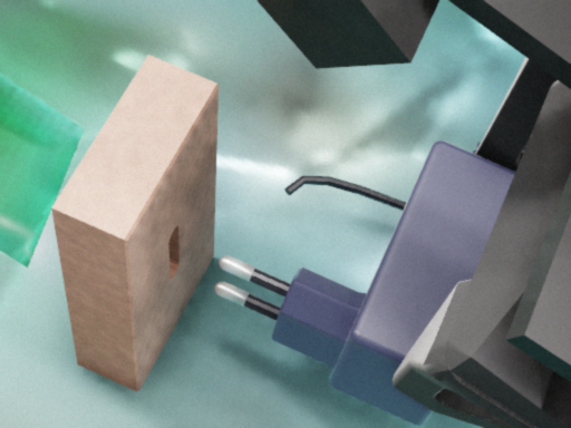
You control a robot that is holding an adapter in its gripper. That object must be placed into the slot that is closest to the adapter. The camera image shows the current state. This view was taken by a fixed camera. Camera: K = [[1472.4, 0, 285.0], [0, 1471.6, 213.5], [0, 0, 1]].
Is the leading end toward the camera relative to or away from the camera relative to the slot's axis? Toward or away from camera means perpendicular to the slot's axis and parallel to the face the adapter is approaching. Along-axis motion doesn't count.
Away

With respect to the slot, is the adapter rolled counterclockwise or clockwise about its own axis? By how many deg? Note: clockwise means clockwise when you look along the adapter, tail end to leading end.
5 degrees counterclockwise

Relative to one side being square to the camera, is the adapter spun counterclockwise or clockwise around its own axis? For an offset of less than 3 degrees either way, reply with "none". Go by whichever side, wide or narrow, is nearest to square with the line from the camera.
Clockwise

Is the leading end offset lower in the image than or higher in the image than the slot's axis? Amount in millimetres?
0.2 mm lower

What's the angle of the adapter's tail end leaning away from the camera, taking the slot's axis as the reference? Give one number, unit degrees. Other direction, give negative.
5

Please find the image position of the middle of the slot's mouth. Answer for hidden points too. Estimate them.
(174, 253)

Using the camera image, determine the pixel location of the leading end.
(217, 273)

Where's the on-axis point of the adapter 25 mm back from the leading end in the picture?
(306, 312)

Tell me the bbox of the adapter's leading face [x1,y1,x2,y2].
[212, 253, 223, 292]

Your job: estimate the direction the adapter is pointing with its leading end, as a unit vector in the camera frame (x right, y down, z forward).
[-0.91, -0.40, 0.07]

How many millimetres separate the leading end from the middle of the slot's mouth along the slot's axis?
11.5 mm

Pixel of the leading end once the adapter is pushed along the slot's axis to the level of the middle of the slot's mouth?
(177, 255)

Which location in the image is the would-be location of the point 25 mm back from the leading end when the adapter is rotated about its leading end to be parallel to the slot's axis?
(306, 312)
